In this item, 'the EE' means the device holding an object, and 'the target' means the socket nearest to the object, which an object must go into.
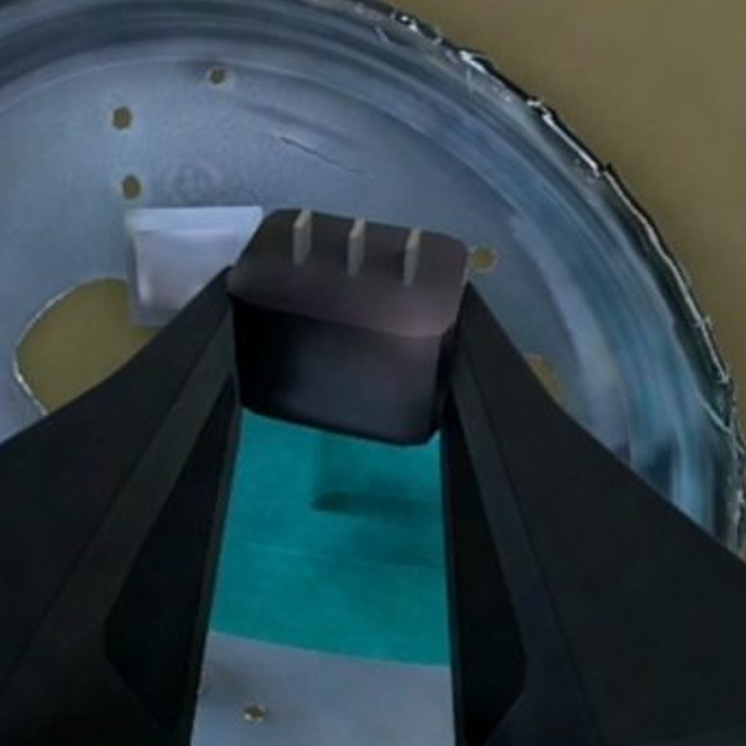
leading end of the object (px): [347, 378]
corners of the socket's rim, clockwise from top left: [317, 425], [483, 442], [480, 527], [288, 505]
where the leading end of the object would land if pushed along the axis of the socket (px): [343, 513]

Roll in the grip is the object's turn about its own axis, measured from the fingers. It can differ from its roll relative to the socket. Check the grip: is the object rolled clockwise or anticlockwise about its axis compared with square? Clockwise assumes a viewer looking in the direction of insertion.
clockwise

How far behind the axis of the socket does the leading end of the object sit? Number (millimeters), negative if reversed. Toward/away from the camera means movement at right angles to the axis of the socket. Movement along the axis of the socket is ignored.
-10.6

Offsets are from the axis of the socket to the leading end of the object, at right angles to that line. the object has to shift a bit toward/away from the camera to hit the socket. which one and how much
away, 10.6 mm
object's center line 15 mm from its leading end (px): [349, 302]

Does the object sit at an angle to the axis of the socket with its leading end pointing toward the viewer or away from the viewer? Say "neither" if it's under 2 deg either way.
away

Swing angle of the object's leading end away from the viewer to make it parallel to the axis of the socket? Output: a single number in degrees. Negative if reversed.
-13.3
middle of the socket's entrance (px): [391, 474]

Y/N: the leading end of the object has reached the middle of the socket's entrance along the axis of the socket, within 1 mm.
no

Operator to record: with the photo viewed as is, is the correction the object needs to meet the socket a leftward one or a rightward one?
Rightward

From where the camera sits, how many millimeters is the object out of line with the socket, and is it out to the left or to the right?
7.4 mm, to the left

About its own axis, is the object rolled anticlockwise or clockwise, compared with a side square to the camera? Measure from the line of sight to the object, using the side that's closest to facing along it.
clockwise
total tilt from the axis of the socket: 13.3 deg
